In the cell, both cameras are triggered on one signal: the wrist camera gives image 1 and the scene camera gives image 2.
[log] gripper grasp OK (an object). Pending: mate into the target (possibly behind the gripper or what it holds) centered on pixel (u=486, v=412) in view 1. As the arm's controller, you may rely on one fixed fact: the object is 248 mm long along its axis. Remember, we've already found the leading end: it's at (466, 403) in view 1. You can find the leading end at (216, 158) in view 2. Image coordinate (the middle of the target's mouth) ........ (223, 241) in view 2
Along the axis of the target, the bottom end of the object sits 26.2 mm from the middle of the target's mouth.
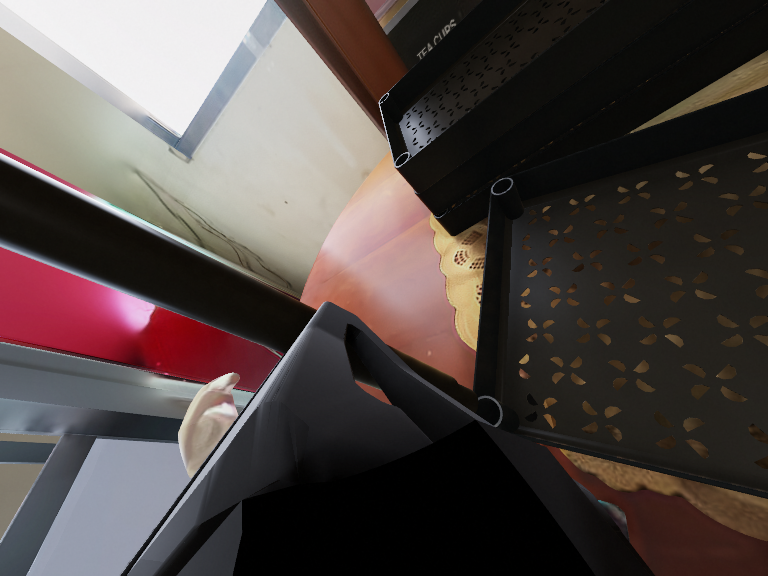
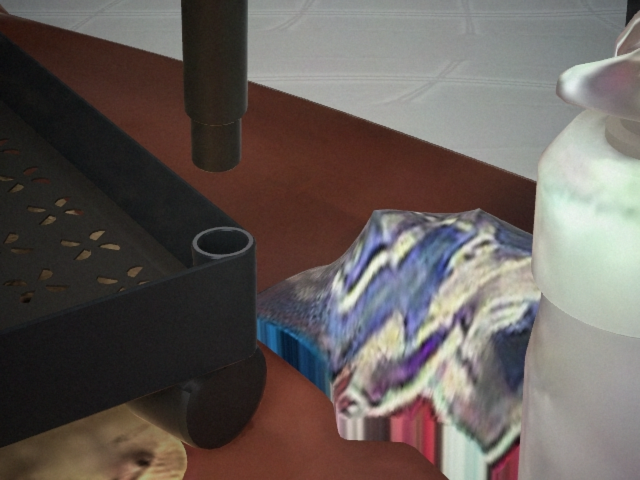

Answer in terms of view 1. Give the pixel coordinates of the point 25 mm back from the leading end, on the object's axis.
(434, 388)

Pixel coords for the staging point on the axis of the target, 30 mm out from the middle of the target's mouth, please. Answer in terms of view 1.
(463, 403)

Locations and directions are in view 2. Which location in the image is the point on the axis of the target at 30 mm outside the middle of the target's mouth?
(217, 145)

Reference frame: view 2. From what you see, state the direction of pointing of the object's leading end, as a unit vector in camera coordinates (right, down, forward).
[-0.04, 0.76, 0.65]

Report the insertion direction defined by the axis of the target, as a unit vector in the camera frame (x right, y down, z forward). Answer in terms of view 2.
[0.02, 0.87, 0.49]

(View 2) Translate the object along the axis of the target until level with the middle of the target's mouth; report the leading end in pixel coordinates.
(221, 242)

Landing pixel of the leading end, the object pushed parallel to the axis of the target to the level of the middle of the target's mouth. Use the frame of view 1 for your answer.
(486, 411)

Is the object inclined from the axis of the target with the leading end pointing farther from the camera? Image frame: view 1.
No

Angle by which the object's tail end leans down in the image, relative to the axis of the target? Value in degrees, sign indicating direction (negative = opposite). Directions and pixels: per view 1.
-1

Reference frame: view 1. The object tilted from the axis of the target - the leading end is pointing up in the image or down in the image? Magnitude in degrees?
1° down
